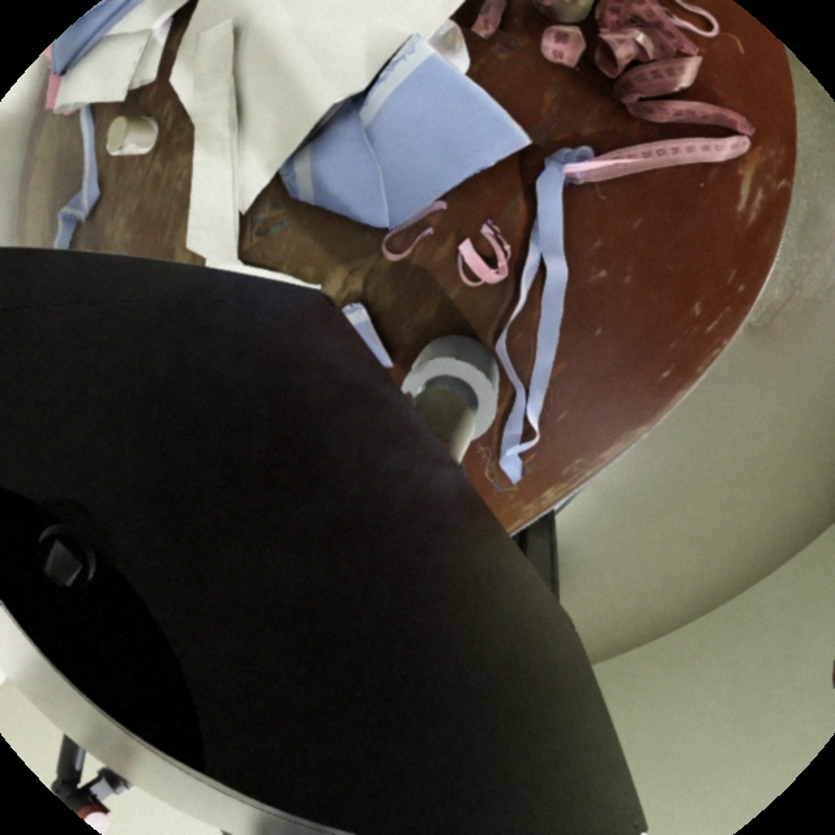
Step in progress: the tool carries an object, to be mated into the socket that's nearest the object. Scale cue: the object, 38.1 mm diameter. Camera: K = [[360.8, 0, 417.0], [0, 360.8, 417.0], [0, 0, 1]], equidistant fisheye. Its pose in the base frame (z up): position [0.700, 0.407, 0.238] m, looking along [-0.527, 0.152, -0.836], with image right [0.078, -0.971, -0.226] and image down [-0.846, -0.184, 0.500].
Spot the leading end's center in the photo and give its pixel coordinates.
(442, 418)
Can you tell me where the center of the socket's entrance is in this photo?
(447, 403)
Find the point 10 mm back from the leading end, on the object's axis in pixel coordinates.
(436, 427)
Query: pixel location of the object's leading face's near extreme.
(451, 389)
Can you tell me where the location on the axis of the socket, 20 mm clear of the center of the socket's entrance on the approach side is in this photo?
(441, 420)
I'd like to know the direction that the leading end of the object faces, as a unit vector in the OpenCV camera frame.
[0.36, -0.48, 0.80]
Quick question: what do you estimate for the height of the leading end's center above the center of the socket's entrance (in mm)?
26.0 mm
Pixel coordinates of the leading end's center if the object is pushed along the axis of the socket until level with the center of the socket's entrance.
(449, 397)
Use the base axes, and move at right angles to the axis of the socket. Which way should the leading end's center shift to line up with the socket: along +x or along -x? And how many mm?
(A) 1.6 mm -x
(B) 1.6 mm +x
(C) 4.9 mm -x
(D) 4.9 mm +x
C
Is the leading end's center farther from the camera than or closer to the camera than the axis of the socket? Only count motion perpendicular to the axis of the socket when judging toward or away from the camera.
Closer
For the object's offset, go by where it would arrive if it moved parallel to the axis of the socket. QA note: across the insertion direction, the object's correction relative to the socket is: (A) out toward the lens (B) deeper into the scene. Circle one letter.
B
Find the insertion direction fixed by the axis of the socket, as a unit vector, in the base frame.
[0.00, 0.00, -1.00]
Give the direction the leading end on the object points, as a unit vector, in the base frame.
[0.01, -0.14, -0.99]
